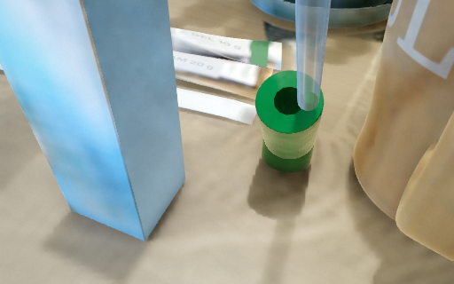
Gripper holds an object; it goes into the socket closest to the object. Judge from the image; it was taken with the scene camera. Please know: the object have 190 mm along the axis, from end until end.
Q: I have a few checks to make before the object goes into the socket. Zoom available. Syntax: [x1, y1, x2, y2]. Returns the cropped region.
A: [260, 50, 370, 160]
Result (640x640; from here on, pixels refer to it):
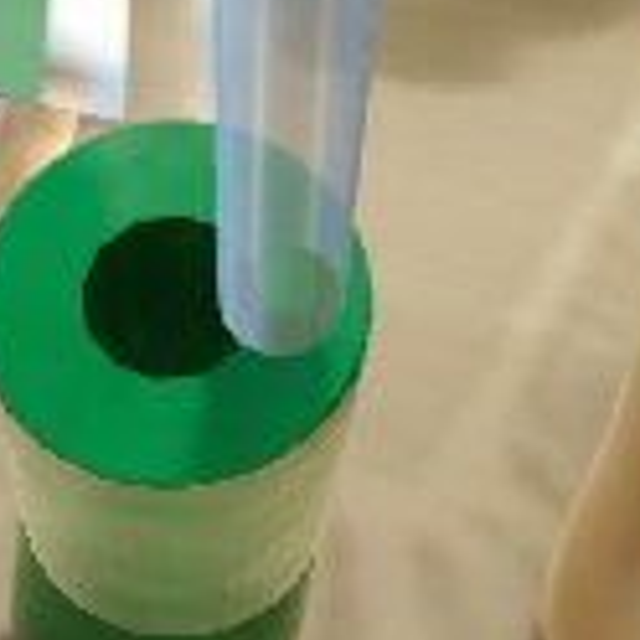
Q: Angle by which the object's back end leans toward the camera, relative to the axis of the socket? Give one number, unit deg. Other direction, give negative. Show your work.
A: If it were straight, the object would be seen about 22° from end-on
It's seen about 23° from end-on
Its back end leans 23 - 22 = 1° away from the camera, so its leading end points toward the camera
So: -1
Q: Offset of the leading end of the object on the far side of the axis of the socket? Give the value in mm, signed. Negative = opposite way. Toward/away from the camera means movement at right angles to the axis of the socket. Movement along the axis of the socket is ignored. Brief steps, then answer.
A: Leading end at (280, 299), socket at (169, 296)
Gap along the axis ≈ 3.9 mm
Pushed straight in, it lands at (278, 321)
Its miss has a component of 22.2 px toward the camera
Scale that way ≈ 14.07 px/mm
Offset = 22.2 / 14.07 = 1.6 mm
So: -1.6
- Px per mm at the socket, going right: 15.1
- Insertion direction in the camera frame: [0.17, 0.27, 0.95]
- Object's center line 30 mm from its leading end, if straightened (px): (305, 78)
